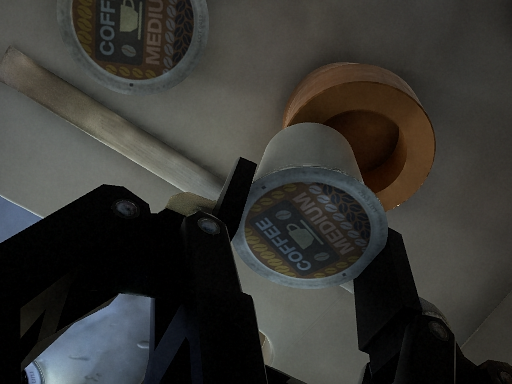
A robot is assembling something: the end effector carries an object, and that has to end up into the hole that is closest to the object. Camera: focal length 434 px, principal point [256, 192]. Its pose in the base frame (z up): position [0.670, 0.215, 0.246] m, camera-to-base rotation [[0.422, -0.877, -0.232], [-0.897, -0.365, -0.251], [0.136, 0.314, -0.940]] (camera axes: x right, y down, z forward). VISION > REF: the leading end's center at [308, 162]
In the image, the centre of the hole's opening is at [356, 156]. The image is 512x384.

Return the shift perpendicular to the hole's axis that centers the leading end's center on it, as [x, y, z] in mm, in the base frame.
[7.0, -18.1, 4.9]
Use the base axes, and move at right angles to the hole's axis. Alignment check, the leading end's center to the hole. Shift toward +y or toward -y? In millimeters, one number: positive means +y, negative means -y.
-18.1
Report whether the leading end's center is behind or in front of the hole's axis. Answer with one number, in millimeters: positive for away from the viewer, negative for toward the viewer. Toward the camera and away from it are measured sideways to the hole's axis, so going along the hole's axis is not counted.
-3.8
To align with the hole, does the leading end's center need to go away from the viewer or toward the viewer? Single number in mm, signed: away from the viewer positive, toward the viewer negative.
3.8
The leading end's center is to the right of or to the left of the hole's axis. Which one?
left
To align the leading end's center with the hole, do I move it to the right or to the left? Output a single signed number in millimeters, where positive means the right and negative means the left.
19.7
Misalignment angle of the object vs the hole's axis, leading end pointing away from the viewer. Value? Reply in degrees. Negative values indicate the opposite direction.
-3.6
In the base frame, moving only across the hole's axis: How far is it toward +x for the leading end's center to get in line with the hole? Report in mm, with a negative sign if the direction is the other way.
7.0
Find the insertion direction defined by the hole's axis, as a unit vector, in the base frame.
[0.31, -0.13, -0.94]
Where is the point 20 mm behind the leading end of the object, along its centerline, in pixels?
[307, 190]
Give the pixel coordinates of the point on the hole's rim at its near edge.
[354, 109]
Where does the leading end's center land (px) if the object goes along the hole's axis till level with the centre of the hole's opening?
[308, 151]
